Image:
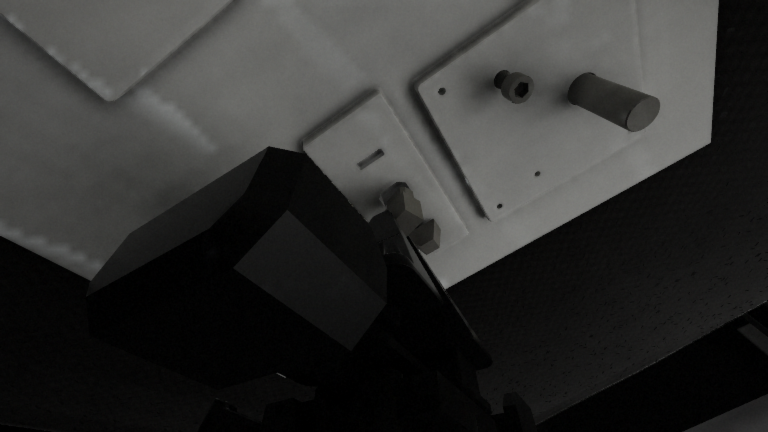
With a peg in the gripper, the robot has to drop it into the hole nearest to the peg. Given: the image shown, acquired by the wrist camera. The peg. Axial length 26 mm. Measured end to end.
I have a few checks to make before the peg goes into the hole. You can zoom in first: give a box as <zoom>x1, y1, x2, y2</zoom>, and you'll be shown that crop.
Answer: <zoom>330, 140, 430, 240</zoom>
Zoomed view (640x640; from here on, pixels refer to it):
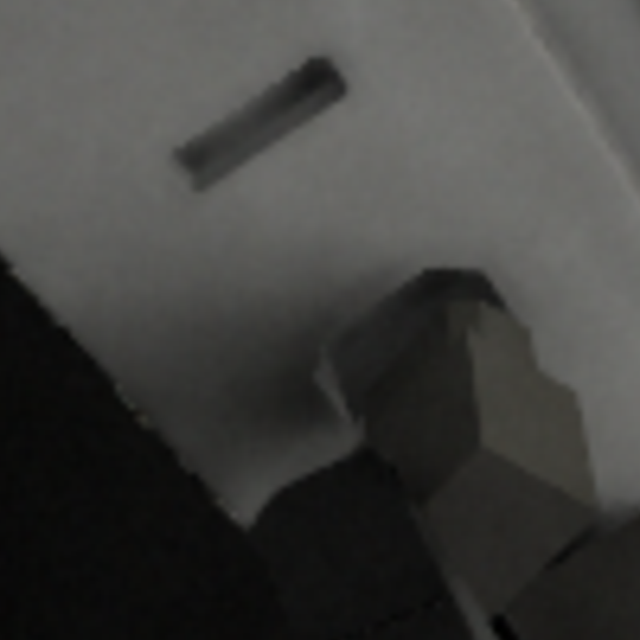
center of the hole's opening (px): [405, 337]
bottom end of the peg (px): [439, 369]
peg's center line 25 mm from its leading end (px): [460, 553]
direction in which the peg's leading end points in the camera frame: [-0.04, -0.65, 0.76]
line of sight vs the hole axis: 34 degrees
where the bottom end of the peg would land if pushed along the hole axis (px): [423, 330]
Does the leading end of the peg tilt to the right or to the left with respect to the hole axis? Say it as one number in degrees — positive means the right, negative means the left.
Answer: 9
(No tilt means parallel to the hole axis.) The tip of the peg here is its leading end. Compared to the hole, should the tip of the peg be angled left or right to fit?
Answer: Left.
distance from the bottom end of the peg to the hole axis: 1.8 mm
